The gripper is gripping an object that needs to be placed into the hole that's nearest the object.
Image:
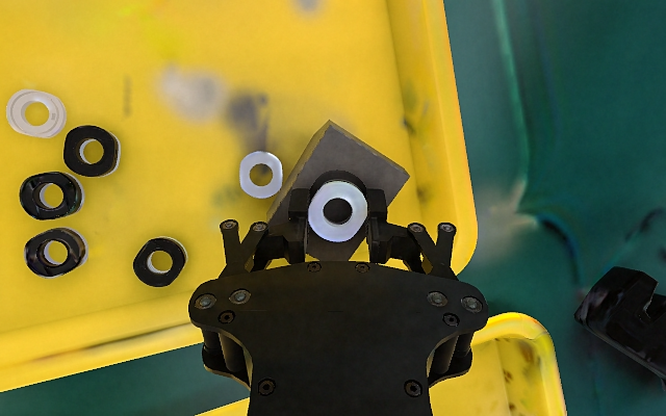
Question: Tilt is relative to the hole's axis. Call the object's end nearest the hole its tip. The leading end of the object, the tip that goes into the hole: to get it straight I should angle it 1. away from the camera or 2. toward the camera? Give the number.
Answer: 2

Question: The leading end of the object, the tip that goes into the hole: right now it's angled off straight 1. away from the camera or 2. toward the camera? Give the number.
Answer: 1

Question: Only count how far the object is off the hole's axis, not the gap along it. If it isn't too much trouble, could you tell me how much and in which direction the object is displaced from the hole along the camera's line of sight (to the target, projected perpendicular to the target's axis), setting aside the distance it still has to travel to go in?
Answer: 2.1 mm away from the camera

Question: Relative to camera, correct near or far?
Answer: Near

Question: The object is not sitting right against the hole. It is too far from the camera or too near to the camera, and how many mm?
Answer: Too far from the camera, by 2.1 mm.
